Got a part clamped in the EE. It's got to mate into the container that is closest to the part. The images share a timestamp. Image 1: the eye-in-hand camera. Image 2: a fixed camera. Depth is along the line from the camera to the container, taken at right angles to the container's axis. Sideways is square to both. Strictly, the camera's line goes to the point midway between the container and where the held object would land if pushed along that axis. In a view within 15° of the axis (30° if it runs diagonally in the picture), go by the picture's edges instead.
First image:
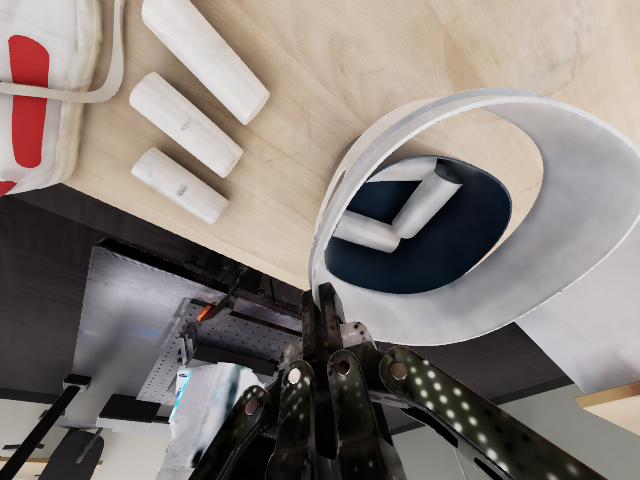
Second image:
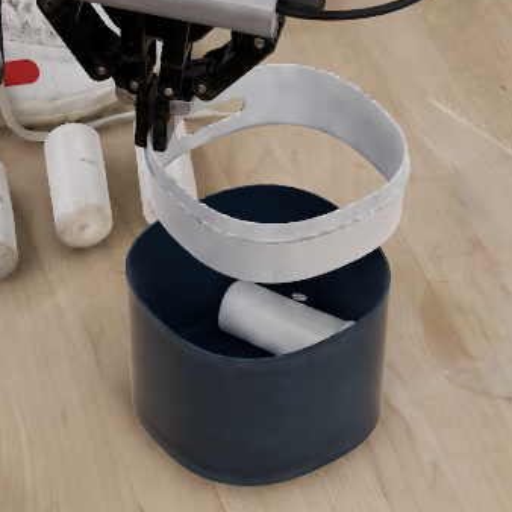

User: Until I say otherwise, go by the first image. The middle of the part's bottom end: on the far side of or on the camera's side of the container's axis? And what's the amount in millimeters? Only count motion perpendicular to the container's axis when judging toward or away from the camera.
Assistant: 32.3 mm to the camera's side
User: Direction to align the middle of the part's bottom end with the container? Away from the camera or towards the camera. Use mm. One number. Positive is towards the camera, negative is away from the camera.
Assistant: -32.3
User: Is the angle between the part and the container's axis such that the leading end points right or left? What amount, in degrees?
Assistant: 0.9° left
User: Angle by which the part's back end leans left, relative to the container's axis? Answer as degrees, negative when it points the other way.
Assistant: -0.9
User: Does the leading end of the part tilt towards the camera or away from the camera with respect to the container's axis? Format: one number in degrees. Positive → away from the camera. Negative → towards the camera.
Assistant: +0.8
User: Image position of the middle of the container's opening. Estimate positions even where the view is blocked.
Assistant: x=410, y=245
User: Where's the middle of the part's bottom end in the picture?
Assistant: x=419, y=225
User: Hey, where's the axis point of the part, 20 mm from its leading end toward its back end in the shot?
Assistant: x=434, y=245
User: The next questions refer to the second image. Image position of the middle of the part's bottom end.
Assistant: x=275, y=201
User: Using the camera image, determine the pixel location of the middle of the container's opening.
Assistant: x=257, y=269
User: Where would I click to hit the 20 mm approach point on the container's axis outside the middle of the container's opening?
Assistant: x=258, y=241
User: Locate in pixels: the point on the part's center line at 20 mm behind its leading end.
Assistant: x=276, y=172
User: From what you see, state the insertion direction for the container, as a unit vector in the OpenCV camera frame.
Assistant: [-0.03, 0.77, 0.64]
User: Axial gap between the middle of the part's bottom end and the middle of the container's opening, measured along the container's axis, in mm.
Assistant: 20.4 mm
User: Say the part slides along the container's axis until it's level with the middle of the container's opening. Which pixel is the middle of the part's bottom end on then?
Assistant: x=275, y=229
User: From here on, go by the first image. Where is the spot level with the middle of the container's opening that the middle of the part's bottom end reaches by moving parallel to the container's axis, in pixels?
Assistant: x=407, y=209
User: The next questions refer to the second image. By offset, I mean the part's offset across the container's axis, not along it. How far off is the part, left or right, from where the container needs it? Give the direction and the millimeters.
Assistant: 9.1 mm right
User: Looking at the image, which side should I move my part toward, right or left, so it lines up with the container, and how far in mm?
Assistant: Left, 9.1 mm
